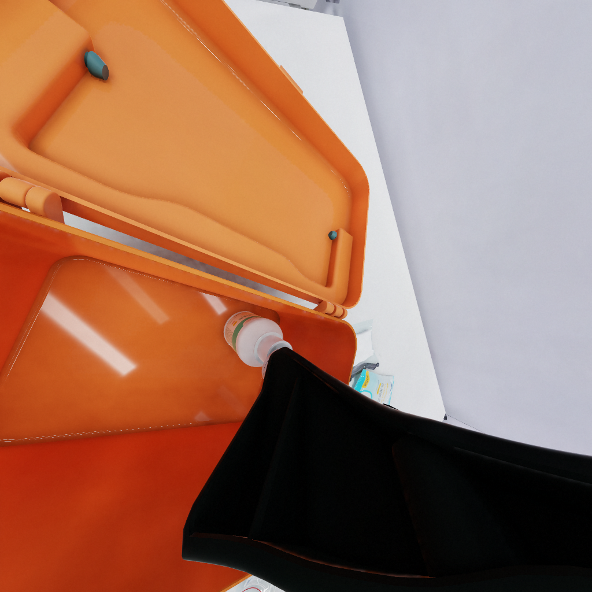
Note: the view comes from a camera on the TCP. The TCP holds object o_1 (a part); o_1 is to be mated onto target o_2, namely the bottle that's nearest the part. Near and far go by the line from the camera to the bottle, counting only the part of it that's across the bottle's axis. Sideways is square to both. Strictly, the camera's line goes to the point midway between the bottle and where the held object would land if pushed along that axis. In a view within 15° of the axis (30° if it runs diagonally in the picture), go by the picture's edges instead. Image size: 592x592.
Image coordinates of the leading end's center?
(280, 366)
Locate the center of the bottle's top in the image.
(280, 355)
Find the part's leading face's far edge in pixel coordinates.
(291, 375)
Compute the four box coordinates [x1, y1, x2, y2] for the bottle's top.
[266, 340, 293, 370]
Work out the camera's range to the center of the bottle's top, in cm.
14.1 cm
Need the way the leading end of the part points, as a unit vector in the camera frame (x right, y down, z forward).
[-0.51, -0.12, 0.85]
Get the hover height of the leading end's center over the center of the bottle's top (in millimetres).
5 mm
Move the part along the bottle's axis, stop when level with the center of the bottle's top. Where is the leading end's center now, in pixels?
(276, 363)
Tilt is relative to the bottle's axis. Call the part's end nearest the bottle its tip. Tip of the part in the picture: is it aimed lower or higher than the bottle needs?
higher
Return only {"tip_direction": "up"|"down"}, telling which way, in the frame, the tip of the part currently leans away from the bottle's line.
{"tip_direction": "up"}
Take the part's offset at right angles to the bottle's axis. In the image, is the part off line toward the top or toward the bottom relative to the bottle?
Toward the bottom
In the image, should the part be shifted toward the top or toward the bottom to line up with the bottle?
Toward the top
